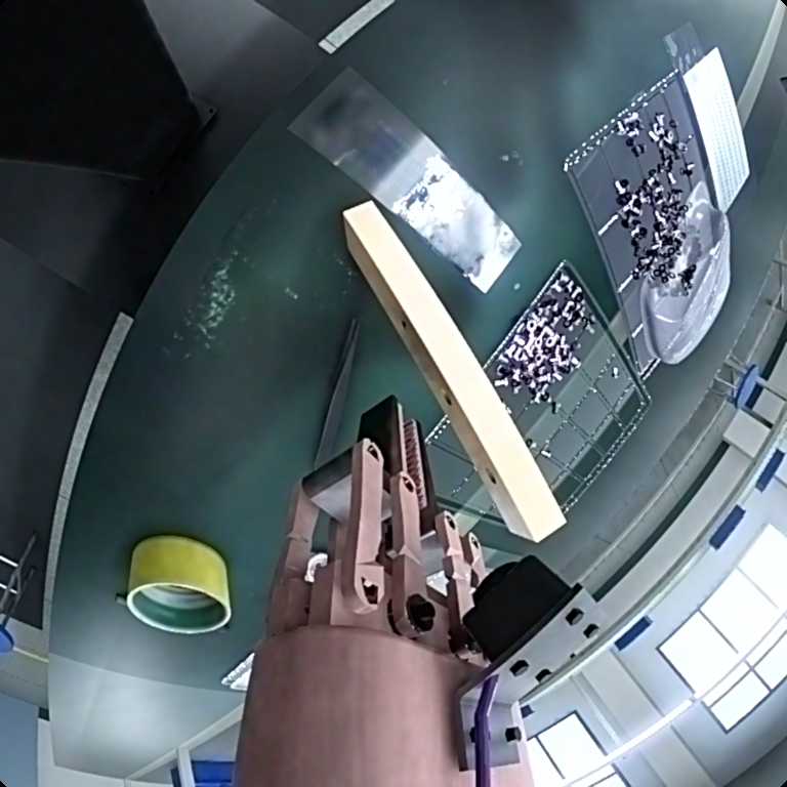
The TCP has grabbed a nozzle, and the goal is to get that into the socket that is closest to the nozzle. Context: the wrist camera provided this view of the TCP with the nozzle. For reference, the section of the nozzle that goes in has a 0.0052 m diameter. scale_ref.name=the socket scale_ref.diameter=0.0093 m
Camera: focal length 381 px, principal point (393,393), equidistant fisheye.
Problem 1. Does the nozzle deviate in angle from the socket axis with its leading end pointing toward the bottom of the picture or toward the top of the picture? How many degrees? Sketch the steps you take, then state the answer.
Leading end at (402,421)
10 mm back along its center line: (383,428)
If it were straight, that would be at (385,430)
The difference has a component of 3.0 px toward the top of the picture
At about 2.03 px/mm, that's 3.0 / 2.03 = 1.5 mm
Its tail end leans asin(1.5 / 10) = 9° that way, so its leading end points toward the bottom of the picture
Answer: 9° down
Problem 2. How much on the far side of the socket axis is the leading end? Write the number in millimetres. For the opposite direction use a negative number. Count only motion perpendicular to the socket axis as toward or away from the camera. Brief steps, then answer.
Leading end at (402,421), socket at (446,397)
Gap along the axis ≈ 23.7 mm
Pushed straight in, it lands at (443,399)
Its miss has a component of 3.2 px further from the camera
Scale that way ≈ 0.47 px/mm
Offset = 3.2 / 0.47 = 6.8 mm
Answer: 6.8
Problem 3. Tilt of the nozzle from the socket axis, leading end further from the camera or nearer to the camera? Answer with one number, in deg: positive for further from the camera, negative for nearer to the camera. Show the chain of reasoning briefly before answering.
If it were straight, the nozzle would be seen about 84° from end-on
It's seen about 88° from end-on
Its tail end leans 88 - 84 = 4° further from the camera, so its leading end points nearer to the camera
Answer: -4
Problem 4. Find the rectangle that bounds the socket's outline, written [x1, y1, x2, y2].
[441, 388, 451, 405]
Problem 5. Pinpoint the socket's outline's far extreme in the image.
(444,398)
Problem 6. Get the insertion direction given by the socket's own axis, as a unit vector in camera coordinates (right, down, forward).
[0.88, -0.46, 0.12]
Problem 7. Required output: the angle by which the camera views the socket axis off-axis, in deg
76
